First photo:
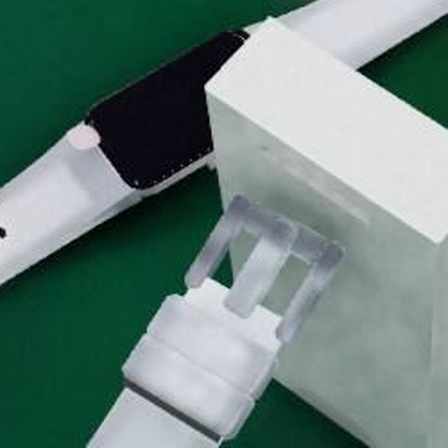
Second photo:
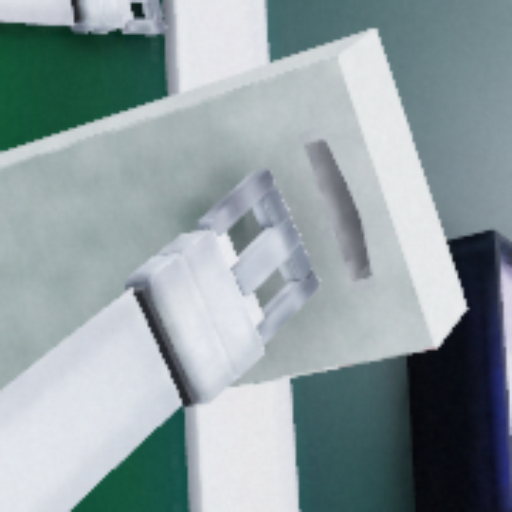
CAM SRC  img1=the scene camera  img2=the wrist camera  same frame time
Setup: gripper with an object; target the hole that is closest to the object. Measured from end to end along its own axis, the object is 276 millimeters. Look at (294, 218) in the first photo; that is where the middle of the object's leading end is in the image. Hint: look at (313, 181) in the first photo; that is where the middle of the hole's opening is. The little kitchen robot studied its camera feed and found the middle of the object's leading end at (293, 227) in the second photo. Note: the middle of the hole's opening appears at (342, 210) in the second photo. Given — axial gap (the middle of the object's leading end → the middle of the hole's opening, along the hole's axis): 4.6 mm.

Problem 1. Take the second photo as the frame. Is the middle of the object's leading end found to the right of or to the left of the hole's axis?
Left
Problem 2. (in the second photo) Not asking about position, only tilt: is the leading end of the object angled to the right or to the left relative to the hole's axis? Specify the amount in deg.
Right, 9°
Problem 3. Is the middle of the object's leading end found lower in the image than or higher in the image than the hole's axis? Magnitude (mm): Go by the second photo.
Lower, 2.2 mm
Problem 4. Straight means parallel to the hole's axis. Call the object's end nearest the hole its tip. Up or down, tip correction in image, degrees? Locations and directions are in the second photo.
Down 9°
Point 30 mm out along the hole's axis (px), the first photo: (191, 319)
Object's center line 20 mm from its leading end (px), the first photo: (225, 323)
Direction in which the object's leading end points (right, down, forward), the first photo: [0.54, -0.81, 0.22]
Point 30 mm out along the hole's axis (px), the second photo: (267, 282)
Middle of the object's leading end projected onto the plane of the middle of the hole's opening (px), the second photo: (304, 217)
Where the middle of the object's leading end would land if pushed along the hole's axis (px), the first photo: (312, 198)
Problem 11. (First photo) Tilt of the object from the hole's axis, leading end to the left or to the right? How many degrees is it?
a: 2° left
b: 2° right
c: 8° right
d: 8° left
d
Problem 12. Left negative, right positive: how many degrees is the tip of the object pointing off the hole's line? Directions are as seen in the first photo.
-8°
